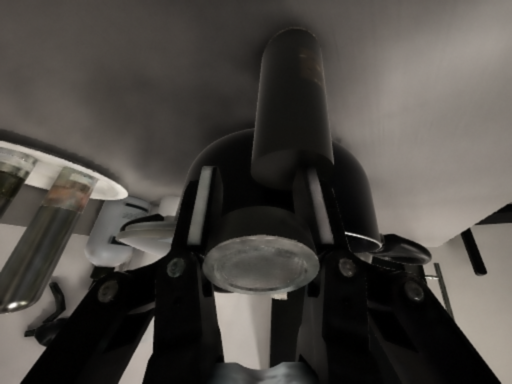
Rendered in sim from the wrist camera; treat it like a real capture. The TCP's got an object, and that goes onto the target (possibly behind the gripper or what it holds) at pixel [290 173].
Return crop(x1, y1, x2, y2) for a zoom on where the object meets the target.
crop(180, 100, 400, 320)
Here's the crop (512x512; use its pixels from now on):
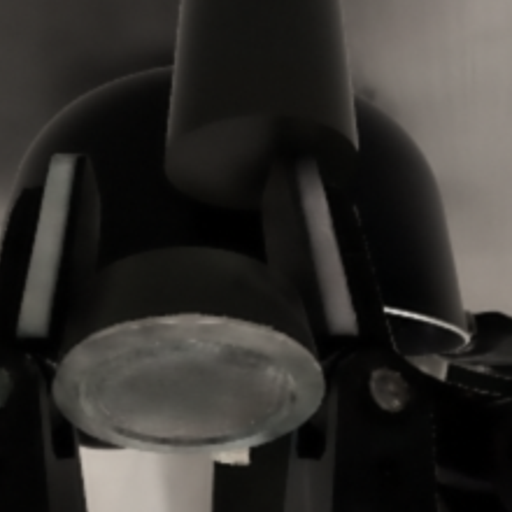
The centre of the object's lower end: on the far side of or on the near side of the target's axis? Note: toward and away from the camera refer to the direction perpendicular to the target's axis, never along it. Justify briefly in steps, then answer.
Leading end at (186, 329), target at (256, 172)
Gap along the axis ≈ 34.7 mm
Pushed straight on, it lands at (198, 159)
Its miss has a component of 11.4 px to the near side
Scale that way ≈ 2.37 px/mm
Offset = 11.4 / 2.37 = 4.8 mm
Final answer: Near side
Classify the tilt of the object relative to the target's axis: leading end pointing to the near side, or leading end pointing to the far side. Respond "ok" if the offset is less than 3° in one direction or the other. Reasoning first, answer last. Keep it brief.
If it were straight, the object would be seen about 83° from end-on
It's seen about 55° from end-on
Its rear end leans 83 - 55 = 28° to the near side, so its leading end points to the far side
Final answer: Far side
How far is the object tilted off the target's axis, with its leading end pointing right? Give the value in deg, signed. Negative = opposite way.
-6
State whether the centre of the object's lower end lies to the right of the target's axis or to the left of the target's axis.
Left
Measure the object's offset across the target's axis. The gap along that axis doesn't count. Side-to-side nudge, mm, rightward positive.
12.4 mm
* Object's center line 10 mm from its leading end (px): (186, 384)
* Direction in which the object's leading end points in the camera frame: [0.01, -0.64, 0.77]
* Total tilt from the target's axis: 28°
